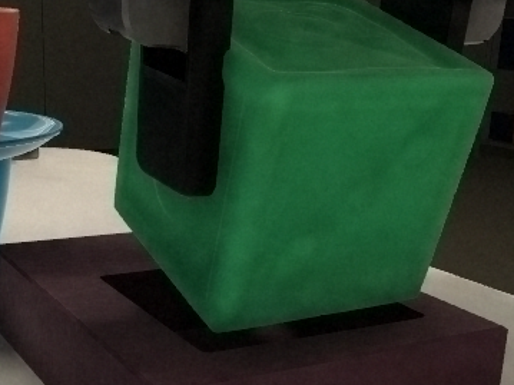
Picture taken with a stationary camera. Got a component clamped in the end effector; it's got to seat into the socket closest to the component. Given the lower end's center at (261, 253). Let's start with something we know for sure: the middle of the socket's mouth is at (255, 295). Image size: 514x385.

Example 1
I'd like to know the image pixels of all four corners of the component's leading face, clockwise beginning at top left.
(110, 208), (297, 190), (420, 301), (212, 338)
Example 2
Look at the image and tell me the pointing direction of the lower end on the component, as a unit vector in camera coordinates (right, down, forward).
[-0.17, 0.81, 0.56]
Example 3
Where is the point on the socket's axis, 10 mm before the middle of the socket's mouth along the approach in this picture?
(257, 254)
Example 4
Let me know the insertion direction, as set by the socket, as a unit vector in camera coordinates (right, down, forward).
[-0.04, 0.94, 0.33]
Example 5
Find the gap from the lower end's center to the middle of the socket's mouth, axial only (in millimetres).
10.2
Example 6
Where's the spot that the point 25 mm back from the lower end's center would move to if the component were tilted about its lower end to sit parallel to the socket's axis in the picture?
(266, 145)
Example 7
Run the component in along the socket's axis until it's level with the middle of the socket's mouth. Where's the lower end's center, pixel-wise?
(259, 295)
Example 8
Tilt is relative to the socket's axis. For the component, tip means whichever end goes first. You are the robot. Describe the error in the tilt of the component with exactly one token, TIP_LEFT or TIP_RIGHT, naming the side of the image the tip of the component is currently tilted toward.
TIP_LEFT
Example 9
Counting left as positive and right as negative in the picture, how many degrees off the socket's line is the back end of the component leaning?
-8°
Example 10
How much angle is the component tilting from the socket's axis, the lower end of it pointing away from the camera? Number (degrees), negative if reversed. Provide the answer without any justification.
15
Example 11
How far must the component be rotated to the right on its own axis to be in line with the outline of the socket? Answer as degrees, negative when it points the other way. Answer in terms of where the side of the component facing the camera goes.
-1
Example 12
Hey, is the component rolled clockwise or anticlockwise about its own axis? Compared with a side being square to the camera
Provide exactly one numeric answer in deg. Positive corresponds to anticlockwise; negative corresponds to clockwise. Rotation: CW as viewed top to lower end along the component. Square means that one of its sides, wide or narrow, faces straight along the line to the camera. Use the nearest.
36
